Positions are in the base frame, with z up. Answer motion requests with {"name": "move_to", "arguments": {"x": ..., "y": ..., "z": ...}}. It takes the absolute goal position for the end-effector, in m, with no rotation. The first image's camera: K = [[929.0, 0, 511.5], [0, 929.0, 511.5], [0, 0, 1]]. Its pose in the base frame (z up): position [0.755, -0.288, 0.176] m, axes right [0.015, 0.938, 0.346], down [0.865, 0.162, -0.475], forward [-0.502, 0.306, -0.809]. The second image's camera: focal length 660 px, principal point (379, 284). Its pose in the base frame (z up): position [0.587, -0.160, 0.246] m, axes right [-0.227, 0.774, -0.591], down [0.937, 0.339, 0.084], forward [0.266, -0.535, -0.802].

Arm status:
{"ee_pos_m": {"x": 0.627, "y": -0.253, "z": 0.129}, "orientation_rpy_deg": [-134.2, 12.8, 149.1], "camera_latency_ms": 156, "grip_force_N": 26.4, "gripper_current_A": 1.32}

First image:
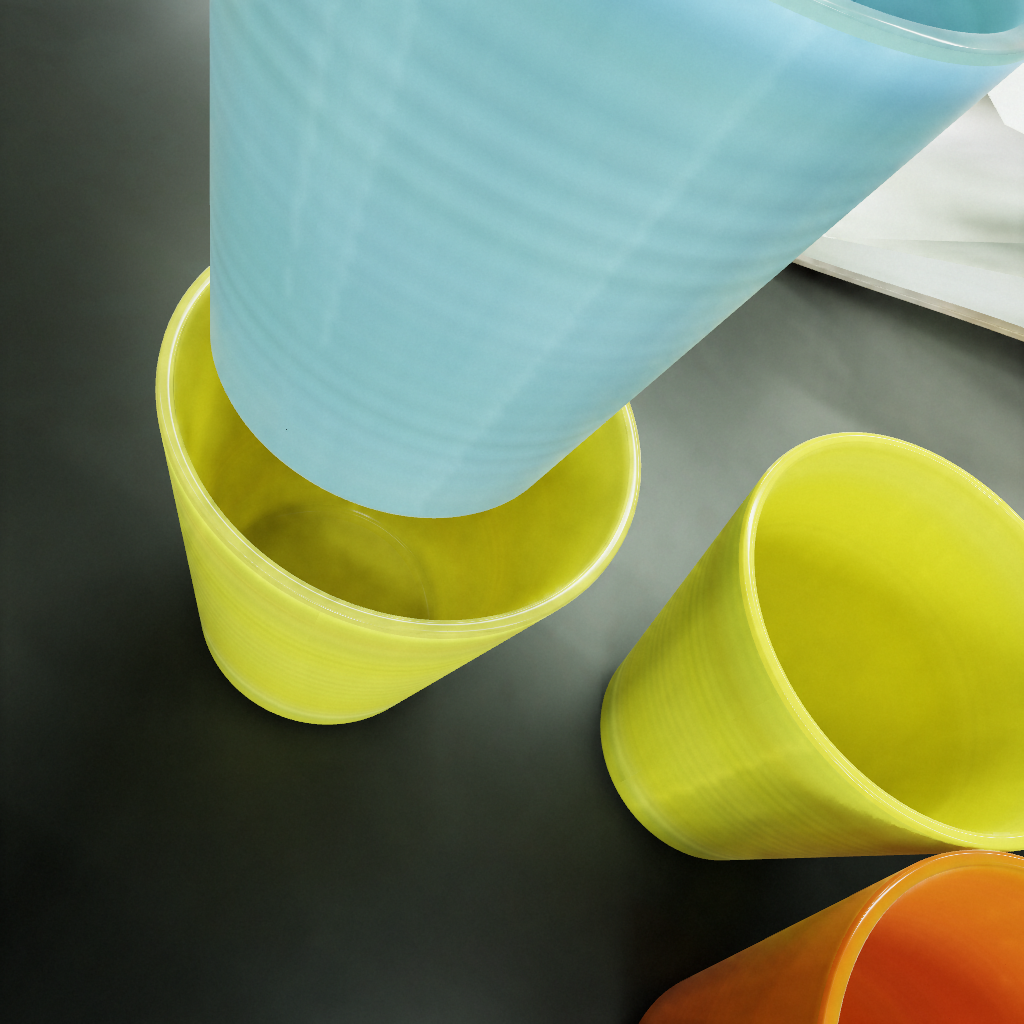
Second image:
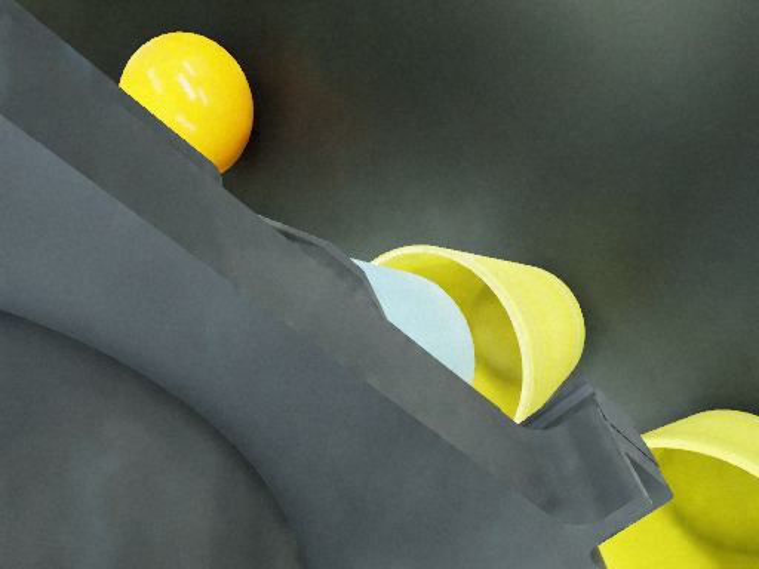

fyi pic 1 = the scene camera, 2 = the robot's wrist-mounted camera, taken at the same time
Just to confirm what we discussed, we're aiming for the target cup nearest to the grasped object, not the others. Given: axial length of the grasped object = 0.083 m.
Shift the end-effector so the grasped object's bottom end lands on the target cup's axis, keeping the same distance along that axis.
{"name": "move_to", "arguments": {"x": 0.628, "y": -0.248, "z": 0.129}}

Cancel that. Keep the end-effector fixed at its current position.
{"name": "move_to", "arguments": {"x": 0.627, "y": -0.253, "z": 0.129}}
